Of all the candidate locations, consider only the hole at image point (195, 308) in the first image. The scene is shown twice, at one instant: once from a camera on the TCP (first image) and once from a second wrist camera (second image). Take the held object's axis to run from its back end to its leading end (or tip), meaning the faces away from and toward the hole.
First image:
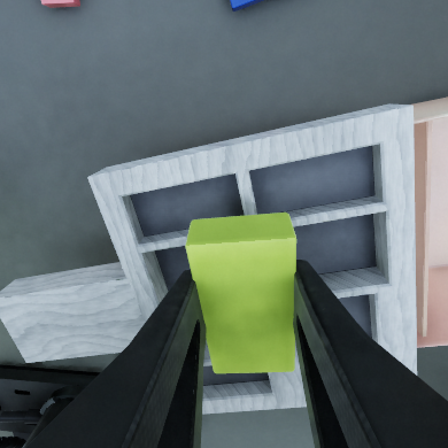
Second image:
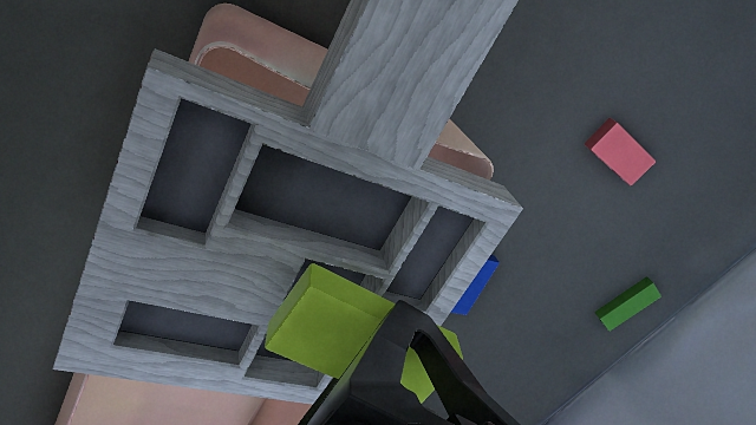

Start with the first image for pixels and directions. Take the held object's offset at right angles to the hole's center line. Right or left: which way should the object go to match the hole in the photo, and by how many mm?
Left, 18.2 mm
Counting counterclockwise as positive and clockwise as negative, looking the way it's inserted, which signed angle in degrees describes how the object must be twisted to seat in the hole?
7°
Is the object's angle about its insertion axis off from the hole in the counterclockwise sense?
No.
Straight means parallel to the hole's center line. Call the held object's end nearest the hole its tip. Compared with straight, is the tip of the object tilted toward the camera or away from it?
The tip is tilted 10° toward the camera.
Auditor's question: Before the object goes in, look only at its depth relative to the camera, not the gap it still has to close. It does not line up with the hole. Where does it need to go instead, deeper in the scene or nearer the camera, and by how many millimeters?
Deeper in the scene, 29.1 mm
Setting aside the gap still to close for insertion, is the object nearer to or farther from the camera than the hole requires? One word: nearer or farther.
nearer
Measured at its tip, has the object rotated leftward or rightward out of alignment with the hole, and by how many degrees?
Leftward, 4°
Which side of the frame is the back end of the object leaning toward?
Right
